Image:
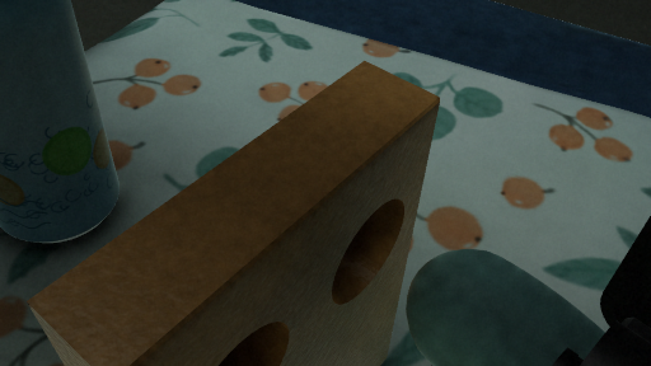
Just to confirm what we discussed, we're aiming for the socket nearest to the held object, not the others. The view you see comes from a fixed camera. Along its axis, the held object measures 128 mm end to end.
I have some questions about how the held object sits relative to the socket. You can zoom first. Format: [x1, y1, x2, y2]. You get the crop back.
[230, 26, 570, 366]
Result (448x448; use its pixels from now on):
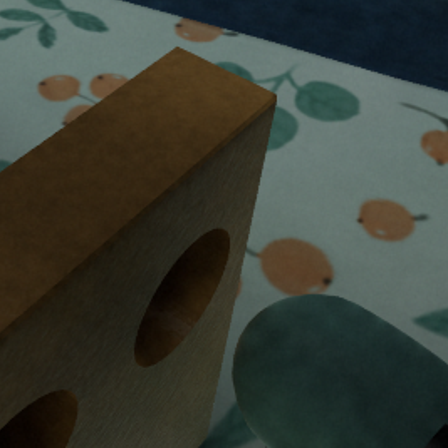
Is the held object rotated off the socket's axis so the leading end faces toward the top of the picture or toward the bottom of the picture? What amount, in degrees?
Up, 3.1°
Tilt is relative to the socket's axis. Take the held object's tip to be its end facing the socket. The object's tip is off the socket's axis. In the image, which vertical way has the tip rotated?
Up
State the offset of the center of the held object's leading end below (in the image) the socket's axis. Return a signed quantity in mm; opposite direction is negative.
-2
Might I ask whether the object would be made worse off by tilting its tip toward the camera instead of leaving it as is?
No
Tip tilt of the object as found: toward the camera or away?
As found, the tip is tilted 6.3° away from the camera.
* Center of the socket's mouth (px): (184, 298)
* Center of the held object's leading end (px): (249, 329)
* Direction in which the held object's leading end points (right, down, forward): [-0.70, -0.49, 0.53]
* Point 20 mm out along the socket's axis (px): (267, 353)
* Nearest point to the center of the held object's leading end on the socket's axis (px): (244, 338)
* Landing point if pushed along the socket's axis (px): (188, 290)
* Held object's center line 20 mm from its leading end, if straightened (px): (340, 388)
